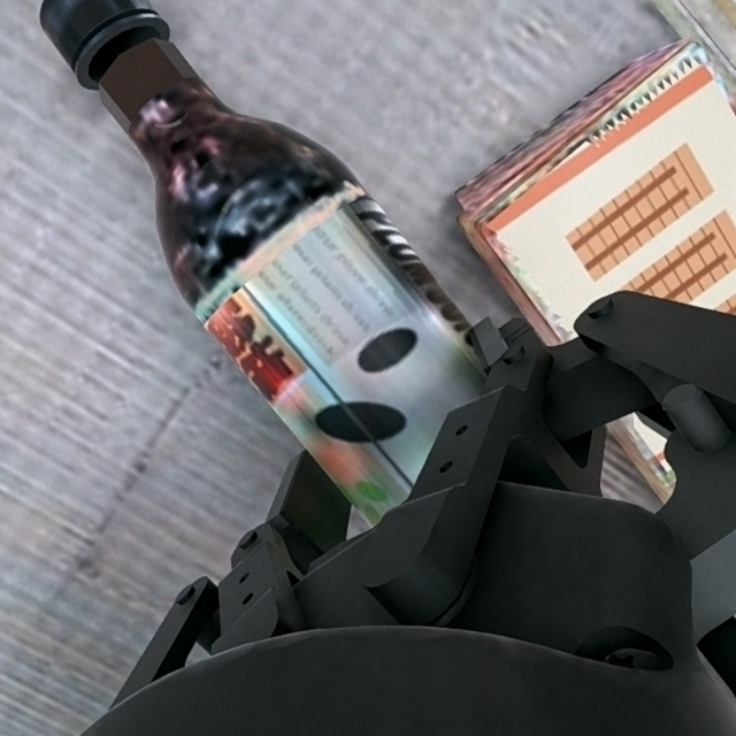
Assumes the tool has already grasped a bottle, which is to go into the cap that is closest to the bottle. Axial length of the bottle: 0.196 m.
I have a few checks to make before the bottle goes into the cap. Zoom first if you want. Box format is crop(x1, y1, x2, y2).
crop(0, 0, 390, 390)
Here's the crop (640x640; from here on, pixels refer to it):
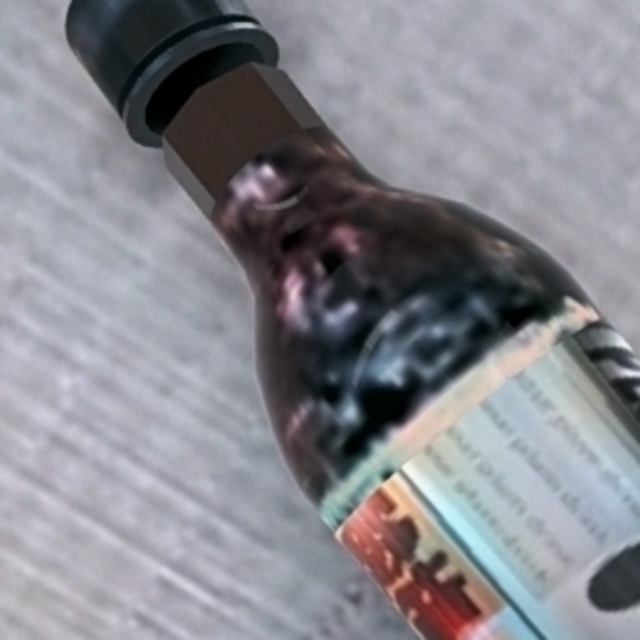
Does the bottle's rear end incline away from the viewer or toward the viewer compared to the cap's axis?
Toward
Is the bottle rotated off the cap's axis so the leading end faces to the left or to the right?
Left
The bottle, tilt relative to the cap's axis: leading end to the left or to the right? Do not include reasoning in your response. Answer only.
Left
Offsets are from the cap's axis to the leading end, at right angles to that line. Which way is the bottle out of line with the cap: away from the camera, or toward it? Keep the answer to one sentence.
It is out of line toward the camera.
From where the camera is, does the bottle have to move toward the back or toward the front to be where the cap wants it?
back
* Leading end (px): [224, 118]
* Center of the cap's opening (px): [205, 91]
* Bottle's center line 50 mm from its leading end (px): [419, 361]
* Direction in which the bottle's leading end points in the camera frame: [-0.62, -0.77, -0.15]
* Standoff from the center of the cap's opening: 11 mm
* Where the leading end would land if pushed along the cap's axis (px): [180, 56]
